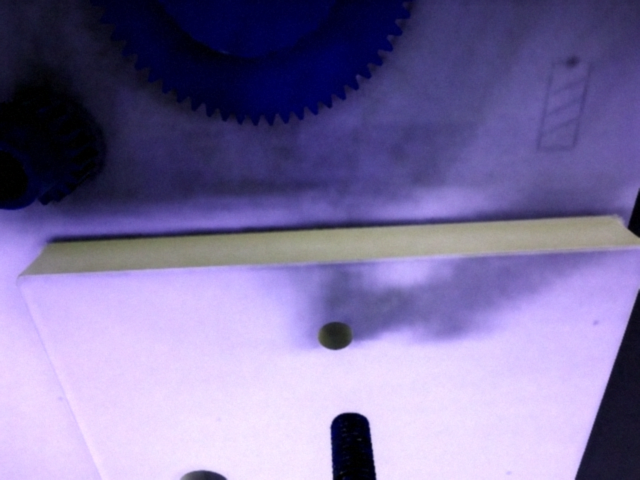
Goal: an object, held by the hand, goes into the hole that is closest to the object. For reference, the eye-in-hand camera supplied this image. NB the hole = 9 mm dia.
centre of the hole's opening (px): (335, 336)
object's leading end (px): (349, 423)
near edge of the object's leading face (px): (348, 410)
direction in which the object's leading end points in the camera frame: [0.00, -0.48, 0.88]
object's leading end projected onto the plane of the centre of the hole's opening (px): (342, 344)

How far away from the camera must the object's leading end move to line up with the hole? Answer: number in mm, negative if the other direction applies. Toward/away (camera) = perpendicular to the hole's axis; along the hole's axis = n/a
-3

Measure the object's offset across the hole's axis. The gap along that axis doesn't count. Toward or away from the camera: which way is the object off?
Away from the camera
